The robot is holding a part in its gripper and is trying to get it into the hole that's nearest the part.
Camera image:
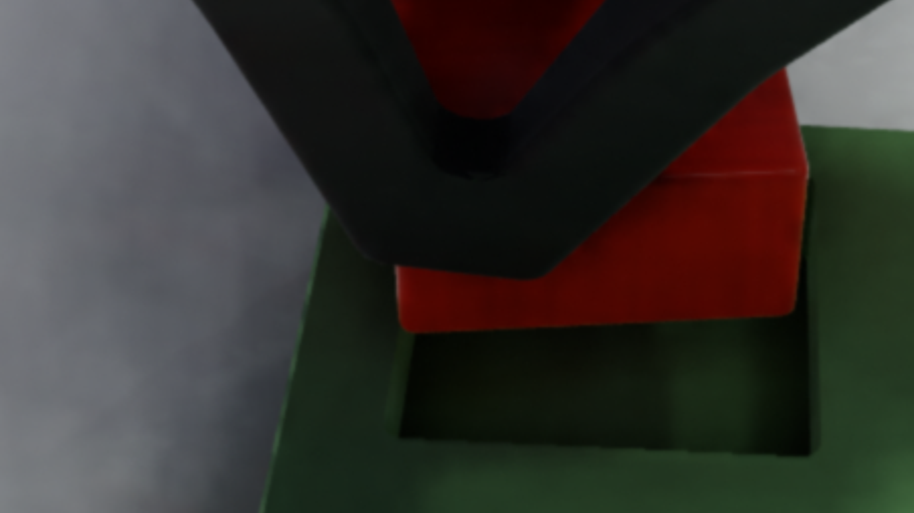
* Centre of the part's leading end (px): [585, 198]
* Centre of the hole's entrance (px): [612, 296]
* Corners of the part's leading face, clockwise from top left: [393, 88], [747, 76], [797, 319], [399, 338]
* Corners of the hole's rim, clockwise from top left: [428, 153], [815, 173], [821, 457], [380, 437]
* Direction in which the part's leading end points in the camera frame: [-0.06, 0.75, 0.66]
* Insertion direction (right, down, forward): [-0.07, 0.75, 0.66]
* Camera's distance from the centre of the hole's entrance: 19.6 cm
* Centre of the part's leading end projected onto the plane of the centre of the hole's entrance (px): [584, 234]
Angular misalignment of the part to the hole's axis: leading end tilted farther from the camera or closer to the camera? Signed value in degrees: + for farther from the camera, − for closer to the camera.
0
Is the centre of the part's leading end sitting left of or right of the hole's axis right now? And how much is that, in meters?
Left, 0.0025 m
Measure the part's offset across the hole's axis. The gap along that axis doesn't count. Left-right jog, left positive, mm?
-2.5 mm
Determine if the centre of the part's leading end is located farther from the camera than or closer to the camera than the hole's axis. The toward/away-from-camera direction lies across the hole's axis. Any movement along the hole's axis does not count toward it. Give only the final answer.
Farther
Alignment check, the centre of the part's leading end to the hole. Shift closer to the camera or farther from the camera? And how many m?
Closer, 0.0076 m
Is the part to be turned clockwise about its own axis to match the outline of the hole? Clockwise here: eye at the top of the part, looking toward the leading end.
Yes
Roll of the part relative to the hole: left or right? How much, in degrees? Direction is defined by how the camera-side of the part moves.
Right, 8°
